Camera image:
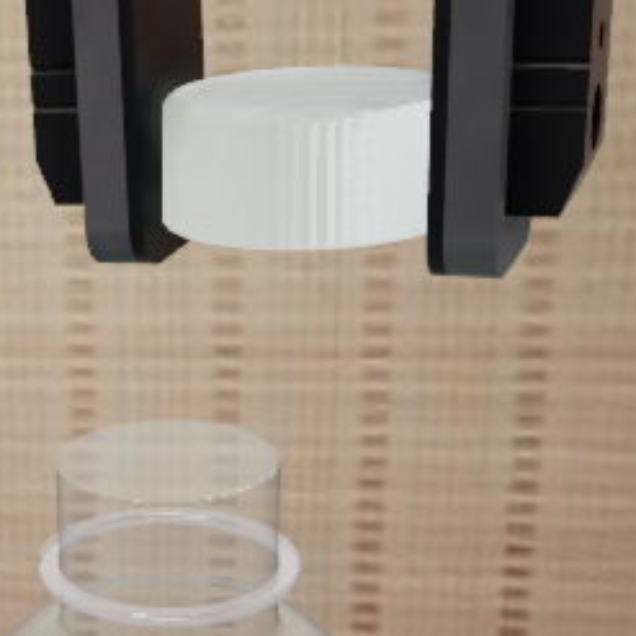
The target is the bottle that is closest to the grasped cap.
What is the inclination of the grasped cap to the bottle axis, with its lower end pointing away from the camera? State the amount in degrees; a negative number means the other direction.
-1
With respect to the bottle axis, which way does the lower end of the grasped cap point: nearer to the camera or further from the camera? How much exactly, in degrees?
Nearer, 1 degree
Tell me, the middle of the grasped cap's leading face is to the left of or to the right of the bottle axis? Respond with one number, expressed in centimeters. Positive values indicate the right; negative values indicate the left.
1.53
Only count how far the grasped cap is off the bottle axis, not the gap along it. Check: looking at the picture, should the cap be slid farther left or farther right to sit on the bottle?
Farther left
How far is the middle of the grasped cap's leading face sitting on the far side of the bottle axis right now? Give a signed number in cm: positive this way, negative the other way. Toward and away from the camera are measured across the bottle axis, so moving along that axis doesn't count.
-0.53
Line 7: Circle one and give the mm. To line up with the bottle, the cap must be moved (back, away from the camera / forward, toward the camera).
Back, away from the camera, 5.3 mm
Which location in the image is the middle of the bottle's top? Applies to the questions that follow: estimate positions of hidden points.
[166, 457]
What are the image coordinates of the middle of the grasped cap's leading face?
[305, 216]
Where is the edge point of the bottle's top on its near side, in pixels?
[162, 500]
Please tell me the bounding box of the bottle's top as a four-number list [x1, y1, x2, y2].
[55, 419, 280, 500]
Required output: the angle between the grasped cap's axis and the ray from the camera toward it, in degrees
77 degrees
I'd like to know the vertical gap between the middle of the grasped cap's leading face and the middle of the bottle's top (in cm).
3.00 cm
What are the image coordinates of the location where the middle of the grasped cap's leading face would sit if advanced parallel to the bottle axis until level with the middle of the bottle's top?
[302, 474]
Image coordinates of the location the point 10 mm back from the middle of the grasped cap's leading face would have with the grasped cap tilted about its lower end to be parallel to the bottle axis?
[307, 123]
